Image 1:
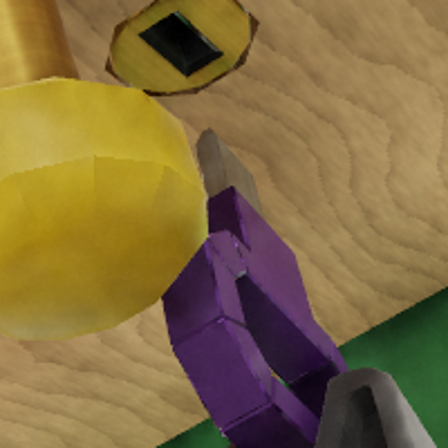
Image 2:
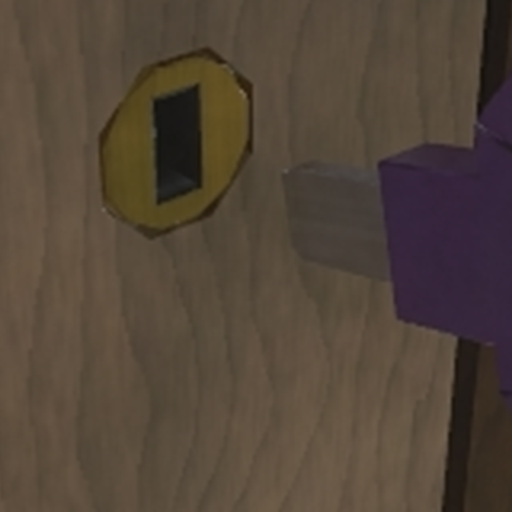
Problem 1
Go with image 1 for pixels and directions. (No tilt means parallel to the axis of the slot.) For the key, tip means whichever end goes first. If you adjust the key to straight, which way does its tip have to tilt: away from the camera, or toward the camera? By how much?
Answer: Toward the camera, 15 degrees
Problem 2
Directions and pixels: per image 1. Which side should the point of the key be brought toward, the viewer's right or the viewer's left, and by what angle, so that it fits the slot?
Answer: The viewer's left, 4°
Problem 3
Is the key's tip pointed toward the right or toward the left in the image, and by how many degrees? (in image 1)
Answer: Toward the right, 4°
